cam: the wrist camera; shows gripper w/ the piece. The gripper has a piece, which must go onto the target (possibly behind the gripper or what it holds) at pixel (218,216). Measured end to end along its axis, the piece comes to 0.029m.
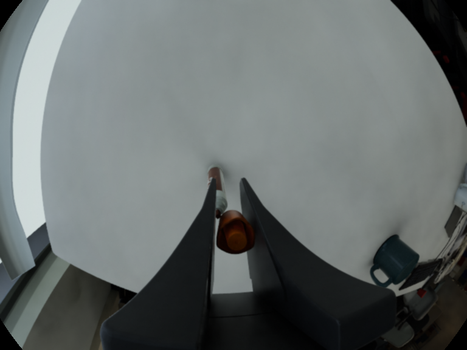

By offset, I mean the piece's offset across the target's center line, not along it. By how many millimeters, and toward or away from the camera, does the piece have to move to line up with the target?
9.6 mm away from the camera.

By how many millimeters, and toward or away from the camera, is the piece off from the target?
9.6 mm toward the camera.

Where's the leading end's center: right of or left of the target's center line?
Right

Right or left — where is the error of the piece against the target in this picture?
Right

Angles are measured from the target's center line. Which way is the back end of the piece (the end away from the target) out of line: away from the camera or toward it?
Toward it

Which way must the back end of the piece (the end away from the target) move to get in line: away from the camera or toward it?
Away from the camera
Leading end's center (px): (231, 221)
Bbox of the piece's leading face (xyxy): [219, 209, 244, 233]
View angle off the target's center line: 31°
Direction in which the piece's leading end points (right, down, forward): [-0.09, -0.08, 0.99]
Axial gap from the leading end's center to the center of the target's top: 24.1 mm
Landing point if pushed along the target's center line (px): (228, 203)
